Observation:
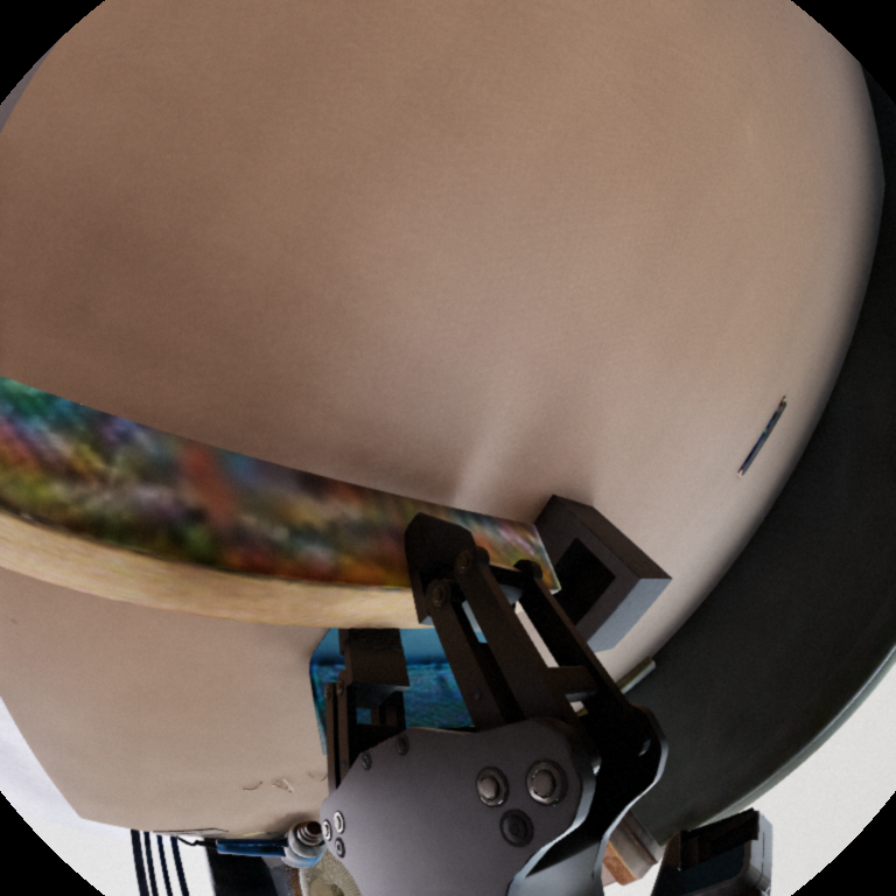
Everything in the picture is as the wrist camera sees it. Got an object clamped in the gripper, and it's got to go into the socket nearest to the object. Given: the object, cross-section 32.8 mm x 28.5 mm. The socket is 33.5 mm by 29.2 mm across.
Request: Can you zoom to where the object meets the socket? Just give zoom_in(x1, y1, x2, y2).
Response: zoom_in(230, 360, 740, 870)
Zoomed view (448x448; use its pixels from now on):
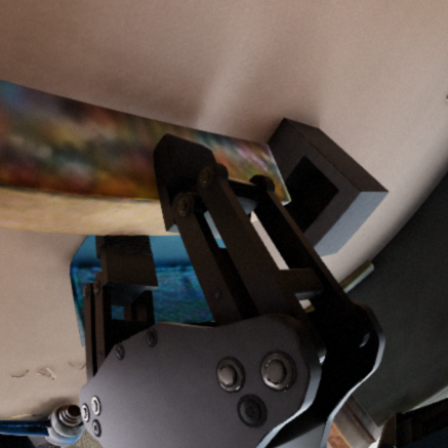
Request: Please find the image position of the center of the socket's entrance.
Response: [302, 196]
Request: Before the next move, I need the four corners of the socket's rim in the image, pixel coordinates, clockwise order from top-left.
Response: [304, 154], [339, 190], [299, 238], [269, 200]
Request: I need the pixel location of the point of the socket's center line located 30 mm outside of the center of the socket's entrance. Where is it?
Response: [265, 194]
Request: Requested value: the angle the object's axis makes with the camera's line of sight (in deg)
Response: 38°
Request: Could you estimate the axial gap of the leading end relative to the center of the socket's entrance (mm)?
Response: 37.9 mm
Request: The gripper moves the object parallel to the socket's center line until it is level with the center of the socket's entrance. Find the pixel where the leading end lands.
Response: [299, 191]
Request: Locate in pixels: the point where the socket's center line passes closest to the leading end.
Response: [254, 194]
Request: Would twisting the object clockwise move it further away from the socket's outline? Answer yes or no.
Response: Yes
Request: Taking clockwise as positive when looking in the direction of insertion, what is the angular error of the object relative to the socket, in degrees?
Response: 21°
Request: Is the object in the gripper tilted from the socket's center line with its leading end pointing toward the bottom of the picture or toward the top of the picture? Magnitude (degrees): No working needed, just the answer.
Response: Up, 1°
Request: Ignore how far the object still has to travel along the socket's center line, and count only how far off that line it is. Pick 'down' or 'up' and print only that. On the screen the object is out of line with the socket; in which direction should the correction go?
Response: down
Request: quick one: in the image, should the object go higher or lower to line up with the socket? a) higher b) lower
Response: b
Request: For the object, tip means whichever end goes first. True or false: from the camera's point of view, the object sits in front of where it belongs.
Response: False
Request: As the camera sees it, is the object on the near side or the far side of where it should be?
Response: the far side
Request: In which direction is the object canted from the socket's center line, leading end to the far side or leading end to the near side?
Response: Far side
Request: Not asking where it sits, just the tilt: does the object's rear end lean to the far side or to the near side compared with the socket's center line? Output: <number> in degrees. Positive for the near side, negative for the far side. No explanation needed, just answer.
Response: 5
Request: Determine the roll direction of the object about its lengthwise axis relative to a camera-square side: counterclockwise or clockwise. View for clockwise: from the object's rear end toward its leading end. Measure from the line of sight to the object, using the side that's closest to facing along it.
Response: Counterclockwise
